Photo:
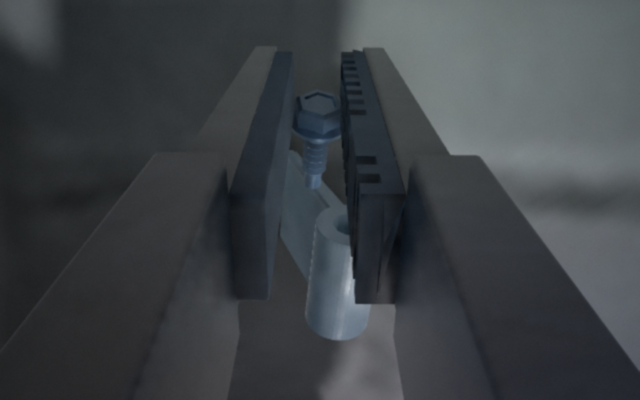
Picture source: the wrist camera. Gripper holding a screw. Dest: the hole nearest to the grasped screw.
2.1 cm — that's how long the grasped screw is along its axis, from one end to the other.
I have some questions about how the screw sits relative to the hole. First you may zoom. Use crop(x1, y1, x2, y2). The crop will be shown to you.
crop(220, 20, 480, 280)
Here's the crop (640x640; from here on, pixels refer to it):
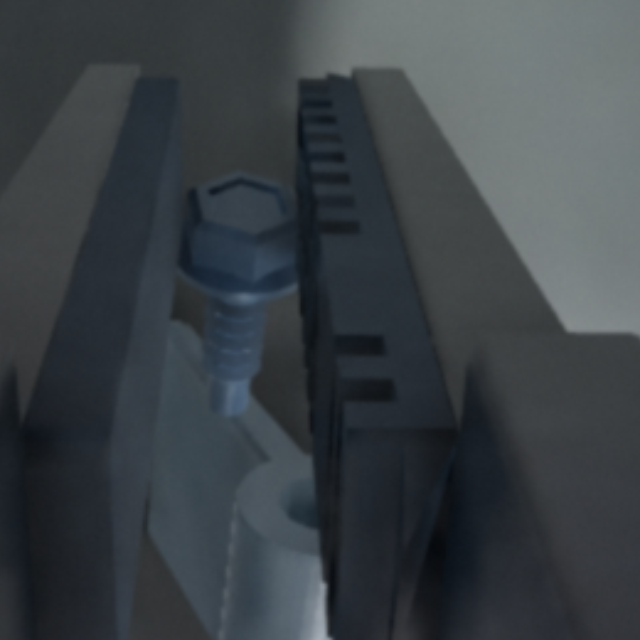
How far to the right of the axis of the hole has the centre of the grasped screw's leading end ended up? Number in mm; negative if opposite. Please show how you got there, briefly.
Leading end at (225, 415), hole at (322, 503)
Gap along the axis ≈ 9.6 mm
Pushed straight in, it lands at (215, 509)
Its miss has a component of 105.2 px left
Scale that way ≈ 11.6 px/mm
Offset = 105.2 / 11.6 = 9.1 mm
Final answer: -9.1
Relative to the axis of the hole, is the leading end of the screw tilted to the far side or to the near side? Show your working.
If it were straight, the screw would be seen about 57° from end-on
It's seen about 47° from end-on
Its rear end leans 57 - 47 = 10° to the near side, so its leading end points to the far side
Final answer: far side
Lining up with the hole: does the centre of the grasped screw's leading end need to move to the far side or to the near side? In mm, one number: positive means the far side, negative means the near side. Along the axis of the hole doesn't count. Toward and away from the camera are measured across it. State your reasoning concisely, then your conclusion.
Leading end at (225, 415), hole at (322, 503)
Gap along the axis ≈ 9.6 mm
Pushed straight in, it lands at (215, 509)
Its miss has a component of 20.0 px to the near side
Scale that way ≈ 6.89 px/mm
Offset = 20.0 / 6.89 = 2.9 mm
Final answer: 2.9
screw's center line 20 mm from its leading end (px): (245, 211)
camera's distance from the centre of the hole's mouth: 11.6 cm
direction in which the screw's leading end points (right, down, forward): [-0.08, 0.71, 0.70]
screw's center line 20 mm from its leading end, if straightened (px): (249, 186)
